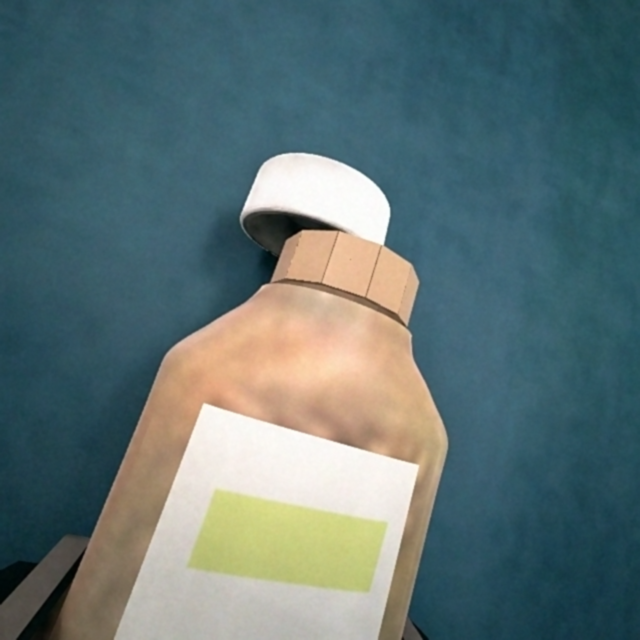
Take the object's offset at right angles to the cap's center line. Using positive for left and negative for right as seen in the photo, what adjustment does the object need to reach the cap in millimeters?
+12.4 mm

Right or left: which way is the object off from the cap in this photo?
It's off to the right.

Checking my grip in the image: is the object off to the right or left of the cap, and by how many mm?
Right, 12.4 mm

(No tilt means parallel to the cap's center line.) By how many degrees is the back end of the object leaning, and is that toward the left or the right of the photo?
1.9°, toward the left.

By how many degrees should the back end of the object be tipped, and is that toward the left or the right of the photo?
1.9°, toward the right.

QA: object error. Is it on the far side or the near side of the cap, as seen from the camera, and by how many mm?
Near side, 8.7 mm

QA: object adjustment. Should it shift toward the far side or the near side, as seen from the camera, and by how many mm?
Far side, 8.7 mm

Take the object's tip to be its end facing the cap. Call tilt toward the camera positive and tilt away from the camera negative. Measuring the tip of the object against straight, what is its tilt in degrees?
-3.5°

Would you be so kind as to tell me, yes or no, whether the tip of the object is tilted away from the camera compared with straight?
Yes

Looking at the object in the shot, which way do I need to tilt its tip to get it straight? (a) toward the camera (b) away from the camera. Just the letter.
a
